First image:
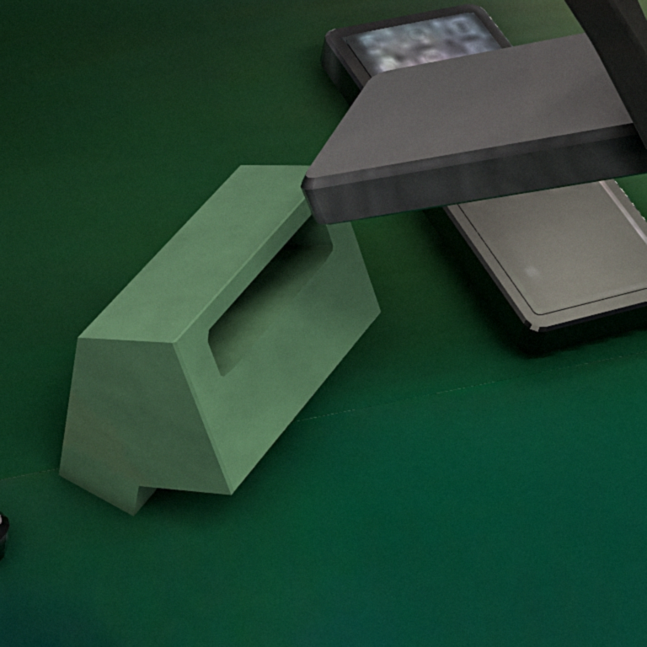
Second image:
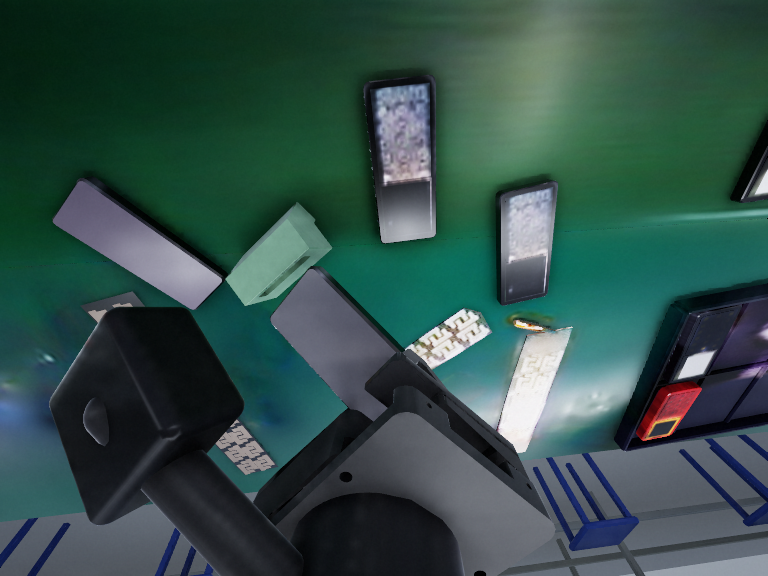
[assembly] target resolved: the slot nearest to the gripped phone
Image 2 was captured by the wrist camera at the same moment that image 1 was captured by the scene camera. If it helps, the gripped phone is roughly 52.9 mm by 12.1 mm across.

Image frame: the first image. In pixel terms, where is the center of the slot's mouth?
x=272, y=291
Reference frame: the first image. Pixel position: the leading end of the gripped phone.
x=341, y=148
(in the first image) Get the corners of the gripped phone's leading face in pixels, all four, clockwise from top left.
x=368, y=74, x=384, y=116, x=312, y=226, x=293, y=182
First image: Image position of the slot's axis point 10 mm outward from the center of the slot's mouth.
x=307, y=292
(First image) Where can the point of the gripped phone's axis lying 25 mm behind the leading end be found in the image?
x=439, y=130
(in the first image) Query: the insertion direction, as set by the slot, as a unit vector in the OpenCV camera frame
[-0.83, -0.04, 0.56]
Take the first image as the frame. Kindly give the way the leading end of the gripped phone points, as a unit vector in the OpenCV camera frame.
[-0.87, 0.12, 0.47]
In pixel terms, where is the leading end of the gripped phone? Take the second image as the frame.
x=292, y=291
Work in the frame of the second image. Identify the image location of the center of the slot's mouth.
x=284, y=277
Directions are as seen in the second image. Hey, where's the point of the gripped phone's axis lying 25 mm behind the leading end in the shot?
x=316, y=317
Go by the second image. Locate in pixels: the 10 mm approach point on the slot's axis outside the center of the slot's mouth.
x=291, y=286
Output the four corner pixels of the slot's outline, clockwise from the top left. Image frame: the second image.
x=257, y=297, x=303, y=256, x=311, y=256, x=267, y=295
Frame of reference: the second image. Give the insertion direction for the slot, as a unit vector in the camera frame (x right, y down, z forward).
[-0.61, -0.79, 0.04]
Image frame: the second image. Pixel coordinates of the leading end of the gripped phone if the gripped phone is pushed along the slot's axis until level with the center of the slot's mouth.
x=274, y=267
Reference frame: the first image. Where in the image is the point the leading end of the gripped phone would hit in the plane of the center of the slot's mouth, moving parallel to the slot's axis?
x=265, y=148
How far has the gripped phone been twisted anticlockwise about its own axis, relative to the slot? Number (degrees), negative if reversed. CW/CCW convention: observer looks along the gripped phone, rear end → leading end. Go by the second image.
-1.2
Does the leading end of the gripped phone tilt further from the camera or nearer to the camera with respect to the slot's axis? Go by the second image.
Further
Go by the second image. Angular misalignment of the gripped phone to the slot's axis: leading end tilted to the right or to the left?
Left
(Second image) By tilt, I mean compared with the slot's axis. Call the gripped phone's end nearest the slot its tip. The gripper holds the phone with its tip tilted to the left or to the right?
The tip is tilted to the left.
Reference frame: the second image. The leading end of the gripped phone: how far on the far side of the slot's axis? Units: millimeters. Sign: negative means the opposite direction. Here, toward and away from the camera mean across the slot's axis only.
-33
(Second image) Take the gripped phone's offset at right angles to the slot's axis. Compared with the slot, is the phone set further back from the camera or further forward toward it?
Further forward
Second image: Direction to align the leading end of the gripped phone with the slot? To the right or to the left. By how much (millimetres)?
1 mm right
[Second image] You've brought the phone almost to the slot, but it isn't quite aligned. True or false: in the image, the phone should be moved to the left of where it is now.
False
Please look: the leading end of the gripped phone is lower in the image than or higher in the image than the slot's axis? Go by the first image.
Higher
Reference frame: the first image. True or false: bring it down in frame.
True
